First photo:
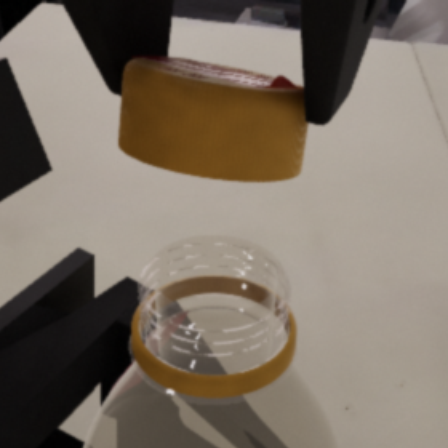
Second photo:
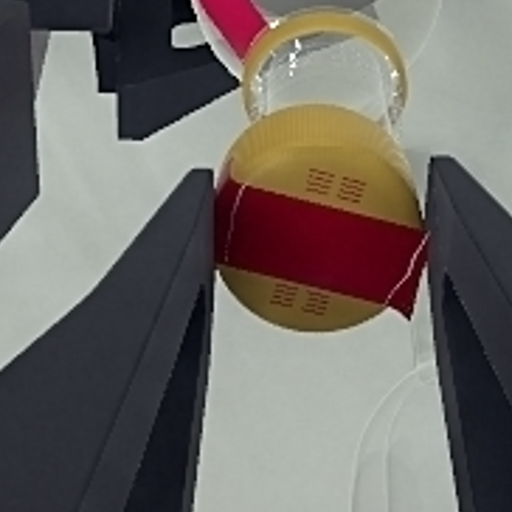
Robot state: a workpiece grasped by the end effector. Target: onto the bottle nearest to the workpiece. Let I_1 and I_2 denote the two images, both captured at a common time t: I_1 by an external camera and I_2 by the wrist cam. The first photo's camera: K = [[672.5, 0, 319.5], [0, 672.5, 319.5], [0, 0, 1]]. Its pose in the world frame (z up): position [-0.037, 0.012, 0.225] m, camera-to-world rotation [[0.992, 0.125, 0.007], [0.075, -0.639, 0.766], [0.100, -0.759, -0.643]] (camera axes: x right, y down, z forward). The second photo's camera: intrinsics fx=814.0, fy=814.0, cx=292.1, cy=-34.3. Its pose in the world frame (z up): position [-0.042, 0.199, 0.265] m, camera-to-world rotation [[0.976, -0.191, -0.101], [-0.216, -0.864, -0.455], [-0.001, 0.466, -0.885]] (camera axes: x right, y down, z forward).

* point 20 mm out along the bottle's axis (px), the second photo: [333, 220]

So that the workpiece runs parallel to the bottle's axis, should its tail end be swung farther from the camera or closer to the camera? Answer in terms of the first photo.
closer

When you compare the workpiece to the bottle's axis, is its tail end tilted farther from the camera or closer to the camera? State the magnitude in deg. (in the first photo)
farther, 14°
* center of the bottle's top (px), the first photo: [216, 272]
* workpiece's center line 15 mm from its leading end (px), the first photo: [222, 59]
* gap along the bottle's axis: 19.8 mm

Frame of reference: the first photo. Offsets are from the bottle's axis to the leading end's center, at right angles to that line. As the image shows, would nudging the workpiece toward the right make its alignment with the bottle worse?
No

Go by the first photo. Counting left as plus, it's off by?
0.7 mm
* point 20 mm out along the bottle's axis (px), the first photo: [216, 171]
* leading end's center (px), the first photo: [212, 155]
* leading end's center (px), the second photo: [314, 196]

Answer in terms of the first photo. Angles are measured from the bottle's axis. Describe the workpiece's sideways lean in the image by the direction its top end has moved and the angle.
Right, 6°

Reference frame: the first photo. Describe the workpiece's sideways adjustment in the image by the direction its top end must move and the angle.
Left, 6°

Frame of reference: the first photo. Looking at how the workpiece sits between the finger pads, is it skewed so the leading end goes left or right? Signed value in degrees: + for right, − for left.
0
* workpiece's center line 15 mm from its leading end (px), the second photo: [317, 252]
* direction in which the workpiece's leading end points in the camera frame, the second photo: [0.00, -0.21, 0.98]
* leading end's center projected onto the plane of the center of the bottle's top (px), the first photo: [212, 254]

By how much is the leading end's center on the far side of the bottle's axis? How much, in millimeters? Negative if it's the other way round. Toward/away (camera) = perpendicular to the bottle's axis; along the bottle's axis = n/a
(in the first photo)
5.5

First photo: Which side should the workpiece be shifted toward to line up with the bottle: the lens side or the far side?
the lens side
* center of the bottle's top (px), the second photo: [328, 135]
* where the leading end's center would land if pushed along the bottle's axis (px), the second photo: [312, 113]

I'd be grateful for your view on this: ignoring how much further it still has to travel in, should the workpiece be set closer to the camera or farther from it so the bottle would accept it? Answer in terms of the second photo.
farther

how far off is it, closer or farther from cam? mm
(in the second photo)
closer, 4.9 mm
